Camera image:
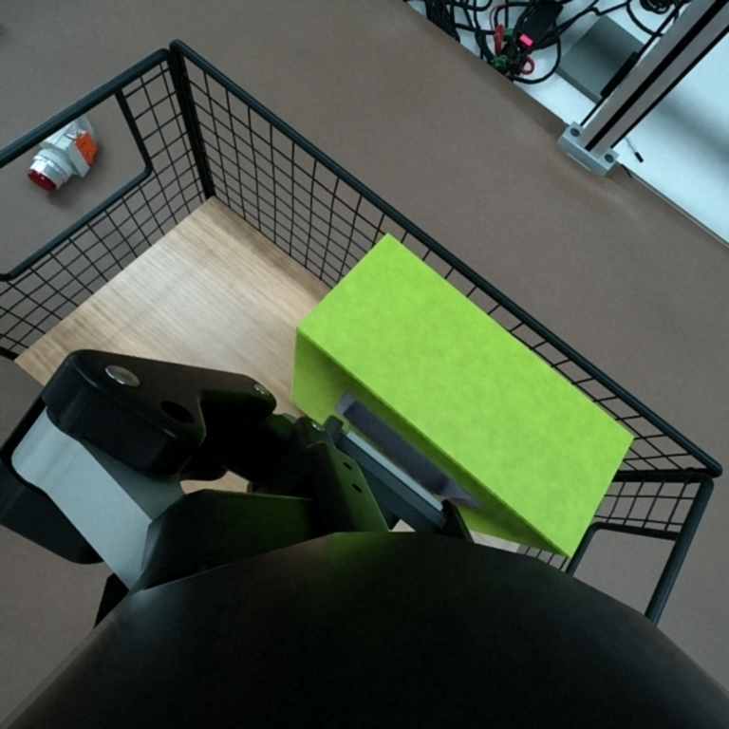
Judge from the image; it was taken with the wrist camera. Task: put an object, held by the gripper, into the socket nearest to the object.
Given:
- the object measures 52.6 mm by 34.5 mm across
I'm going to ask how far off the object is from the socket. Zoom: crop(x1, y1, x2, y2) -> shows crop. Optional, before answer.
crop(330, 360, 560, 590)
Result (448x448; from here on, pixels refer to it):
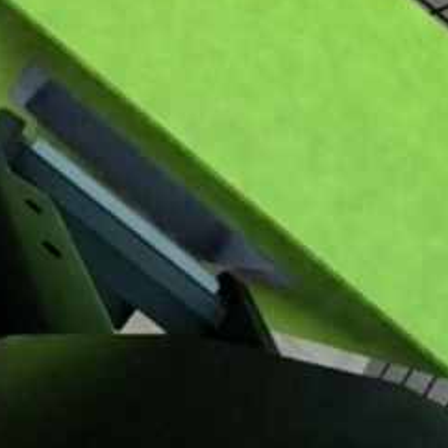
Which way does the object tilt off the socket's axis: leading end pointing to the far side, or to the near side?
Near side
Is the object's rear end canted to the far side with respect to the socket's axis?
Yes
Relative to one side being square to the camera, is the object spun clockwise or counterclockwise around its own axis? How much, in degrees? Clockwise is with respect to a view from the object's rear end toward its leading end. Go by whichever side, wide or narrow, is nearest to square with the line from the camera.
11.6° clockwise
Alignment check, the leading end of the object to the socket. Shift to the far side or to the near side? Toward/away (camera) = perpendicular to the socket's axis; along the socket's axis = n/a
Near side
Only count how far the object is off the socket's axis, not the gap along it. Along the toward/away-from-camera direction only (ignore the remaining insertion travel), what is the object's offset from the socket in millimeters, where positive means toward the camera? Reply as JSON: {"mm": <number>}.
{"mm": -4}
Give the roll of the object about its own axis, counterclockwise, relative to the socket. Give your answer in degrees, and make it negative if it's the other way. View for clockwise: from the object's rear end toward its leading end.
-1.4
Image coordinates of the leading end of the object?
(121, 200)
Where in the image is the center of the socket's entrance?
(136, 180)
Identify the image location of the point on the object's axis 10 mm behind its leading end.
(91, 239)
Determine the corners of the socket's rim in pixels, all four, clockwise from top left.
(48, 77), (280, 272), (208, 263), (22, 106)
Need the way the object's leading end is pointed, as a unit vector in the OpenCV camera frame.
[0.62, -0.77, 0.12]
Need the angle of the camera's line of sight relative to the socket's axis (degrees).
77.5
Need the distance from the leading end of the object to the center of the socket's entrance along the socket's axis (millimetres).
4
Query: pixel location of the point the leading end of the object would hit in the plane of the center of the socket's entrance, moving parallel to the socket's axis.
(133, 183)
